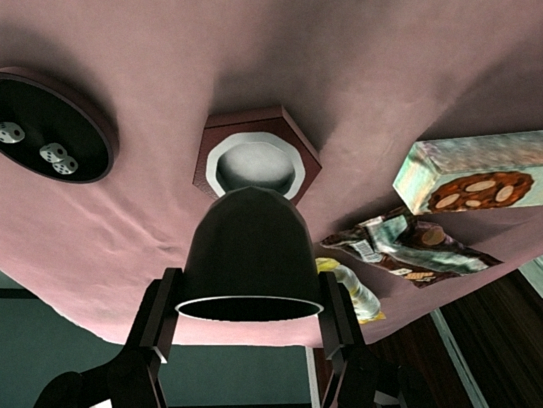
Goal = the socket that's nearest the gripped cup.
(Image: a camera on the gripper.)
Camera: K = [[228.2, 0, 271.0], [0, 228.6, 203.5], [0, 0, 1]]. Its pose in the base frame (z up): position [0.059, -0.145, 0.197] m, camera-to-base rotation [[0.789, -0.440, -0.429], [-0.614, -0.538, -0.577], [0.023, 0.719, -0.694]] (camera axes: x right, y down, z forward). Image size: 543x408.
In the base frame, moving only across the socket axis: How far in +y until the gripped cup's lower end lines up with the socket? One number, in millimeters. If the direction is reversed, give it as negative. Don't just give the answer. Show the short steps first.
Move right ≈ 0.0 mm, along [0.74, -0.68, 0.00]
Move away from the camera ≈ -1.3 mm, along [-0.68, -0.74, 0.00]
y: 0.0 × -0.68 + -1.3 × -0.74 = 1.0 mm
Final answer: +1.0

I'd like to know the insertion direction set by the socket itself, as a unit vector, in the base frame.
[0.00, 0.00, -1.00]

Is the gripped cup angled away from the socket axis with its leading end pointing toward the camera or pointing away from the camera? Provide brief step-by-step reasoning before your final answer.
If it were straight, the gripped cup would be seen about 46° from end-on
It's seen about 56° from end-on
Its rear end leans 56 - 46 = 10° away from the camera, so its leading end points toward the camera
Final answer: Toward

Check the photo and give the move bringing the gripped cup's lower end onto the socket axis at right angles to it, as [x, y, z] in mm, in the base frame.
[0.9, 0.9, 0.0]
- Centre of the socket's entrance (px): x=255, y=176
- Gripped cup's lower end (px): x=254, y=205
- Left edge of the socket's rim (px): x=215, y=174
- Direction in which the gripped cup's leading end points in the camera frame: [-0.01, -0.83, 0.56]
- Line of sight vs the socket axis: 39 degrees
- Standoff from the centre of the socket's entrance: 30.6 mm
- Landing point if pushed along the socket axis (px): x=255, y=177
